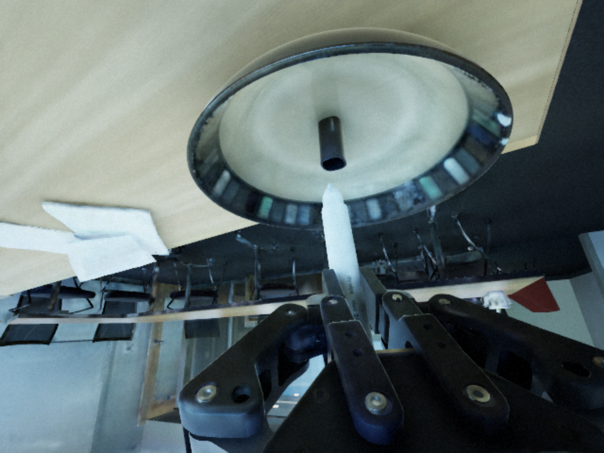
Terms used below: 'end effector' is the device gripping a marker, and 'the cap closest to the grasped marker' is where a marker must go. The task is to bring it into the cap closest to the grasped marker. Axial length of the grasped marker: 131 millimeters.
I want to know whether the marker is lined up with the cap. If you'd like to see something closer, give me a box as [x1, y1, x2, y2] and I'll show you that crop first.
[290, 120, 390, 220]
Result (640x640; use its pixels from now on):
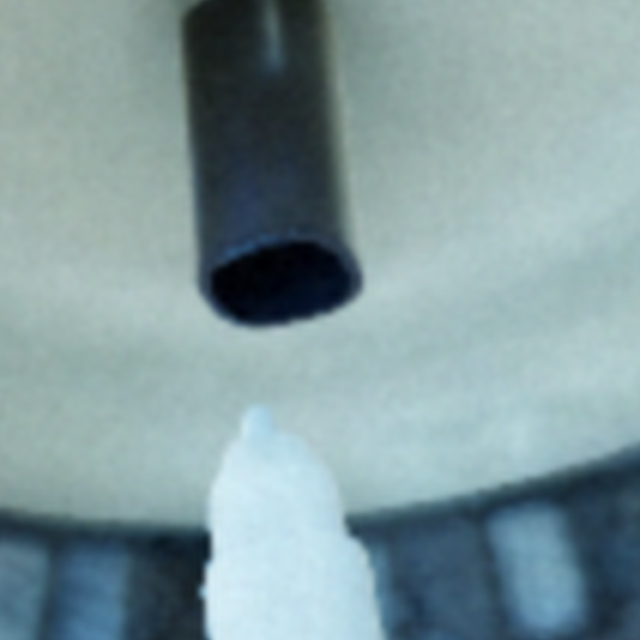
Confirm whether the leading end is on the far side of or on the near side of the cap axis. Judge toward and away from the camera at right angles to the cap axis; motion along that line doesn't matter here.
far side
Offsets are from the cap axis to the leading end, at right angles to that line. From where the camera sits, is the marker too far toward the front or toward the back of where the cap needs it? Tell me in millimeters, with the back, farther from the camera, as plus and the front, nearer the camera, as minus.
+13.9 mm
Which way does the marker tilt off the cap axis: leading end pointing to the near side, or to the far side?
far side
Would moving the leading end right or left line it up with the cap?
right
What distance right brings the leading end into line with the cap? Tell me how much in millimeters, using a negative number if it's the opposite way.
4.0
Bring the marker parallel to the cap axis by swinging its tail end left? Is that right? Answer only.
yes
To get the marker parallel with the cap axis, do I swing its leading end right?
yes
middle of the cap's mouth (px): [280, 283]
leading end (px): [257, 411]
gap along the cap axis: 8.3 mm
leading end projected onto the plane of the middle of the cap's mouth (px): [251, 350]
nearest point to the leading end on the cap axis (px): [286, 347]
